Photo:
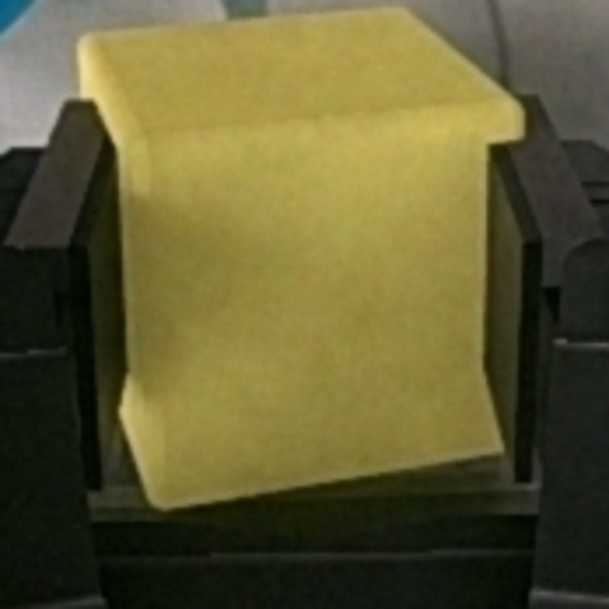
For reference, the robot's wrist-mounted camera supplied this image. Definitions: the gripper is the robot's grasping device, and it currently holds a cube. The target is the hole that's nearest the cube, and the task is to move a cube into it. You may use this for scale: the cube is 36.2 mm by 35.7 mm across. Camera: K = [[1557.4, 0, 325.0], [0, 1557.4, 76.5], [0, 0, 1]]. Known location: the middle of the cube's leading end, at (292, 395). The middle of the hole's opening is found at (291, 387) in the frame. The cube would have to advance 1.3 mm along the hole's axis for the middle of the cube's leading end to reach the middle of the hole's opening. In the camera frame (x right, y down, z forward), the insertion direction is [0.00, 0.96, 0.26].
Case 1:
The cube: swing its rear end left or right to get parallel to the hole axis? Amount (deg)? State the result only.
0 deg
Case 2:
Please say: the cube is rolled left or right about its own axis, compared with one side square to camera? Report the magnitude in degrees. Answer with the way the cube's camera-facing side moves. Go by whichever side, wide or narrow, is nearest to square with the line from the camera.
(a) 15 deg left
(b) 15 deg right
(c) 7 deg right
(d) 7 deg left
b
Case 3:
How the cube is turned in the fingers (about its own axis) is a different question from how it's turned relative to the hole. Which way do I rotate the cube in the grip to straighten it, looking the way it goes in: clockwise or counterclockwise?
clockwise
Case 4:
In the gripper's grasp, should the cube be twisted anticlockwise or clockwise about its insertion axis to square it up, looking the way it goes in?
Clockwise
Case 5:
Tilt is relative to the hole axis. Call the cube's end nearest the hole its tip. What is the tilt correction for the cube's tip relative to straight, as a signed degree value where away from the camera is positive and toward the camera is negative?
-2°
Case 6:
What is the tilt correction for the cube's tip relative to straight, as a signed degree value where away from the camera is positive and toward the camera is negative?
-2°
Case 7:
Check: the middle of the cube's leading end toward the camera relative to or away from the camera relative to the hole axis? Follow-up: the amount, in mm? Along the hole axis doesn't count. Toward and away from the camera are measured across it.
toward, 4.6 mm
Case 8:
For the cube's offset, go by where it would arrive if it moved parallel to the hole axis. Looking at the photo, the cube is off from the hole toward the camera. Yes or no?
Yes
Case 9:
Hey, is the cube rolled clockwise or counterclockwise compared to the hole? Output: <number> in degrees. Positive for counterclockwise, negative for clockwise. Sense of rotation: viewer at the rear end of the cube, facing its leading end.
12
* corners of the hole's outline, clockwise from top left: (117, 319), (444, 308), (505, 470), (97, 486)
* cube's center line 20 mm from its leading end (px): (290, 216)
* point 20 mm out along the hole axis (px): (290, 210)
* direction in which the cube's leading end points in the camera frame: [0.01, 0.95, 0.30]
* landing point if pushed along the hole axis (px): (292, 407)
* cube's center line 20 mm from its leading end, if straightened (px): (291, 213)
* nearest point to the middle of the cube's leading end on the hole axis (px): (291, 375)
